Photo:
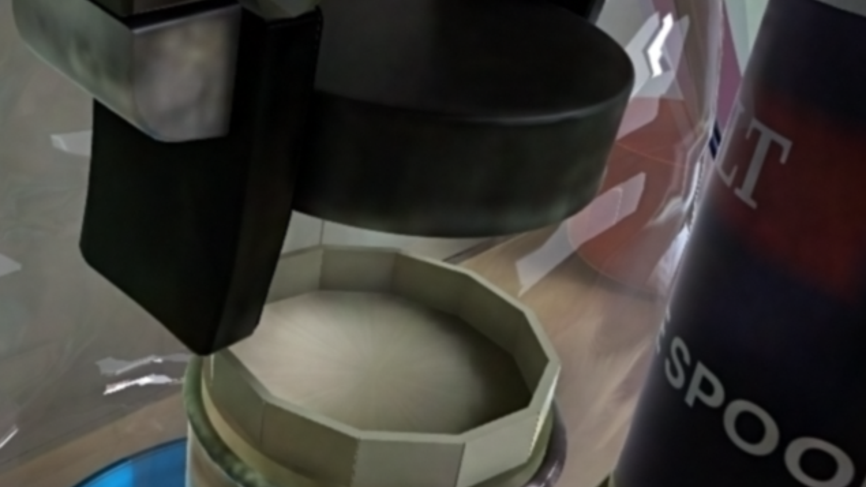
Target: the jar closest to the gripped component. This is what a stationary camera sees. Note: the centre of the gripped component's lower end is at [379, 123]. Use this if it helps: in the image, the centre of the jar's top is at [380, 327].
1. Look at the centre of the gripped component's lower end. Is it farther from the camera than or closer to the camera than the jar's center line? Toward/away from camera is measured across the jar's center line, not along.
farther

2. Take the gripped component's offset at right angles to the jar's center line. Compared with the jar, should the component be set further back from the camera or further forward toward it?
Further forward

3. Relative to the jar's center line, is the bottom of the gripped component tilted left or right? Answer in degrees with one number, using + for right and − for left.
-3

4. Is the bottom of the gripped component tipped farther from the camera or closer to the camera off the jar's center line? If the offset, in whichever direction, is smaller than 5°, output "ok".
ok

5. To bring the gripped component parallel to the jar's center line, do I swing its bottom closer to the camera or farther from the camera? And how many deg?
3° closer
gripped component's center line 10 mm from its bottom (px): [395, 42]
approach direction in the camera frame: [-0.05, 0.89, 0.45]
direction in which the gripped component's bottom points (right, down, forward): [-0.09, 0.86, 0.50]
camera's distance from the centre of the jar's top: 12.3 cm
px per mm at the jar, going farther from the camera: 4.3
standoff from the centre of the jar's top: 27.2 mm
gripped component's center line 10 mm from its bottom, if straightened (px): [390, 40]
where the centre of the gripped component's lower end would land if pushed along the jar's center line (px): [351, 318]
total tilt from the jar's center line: 4°
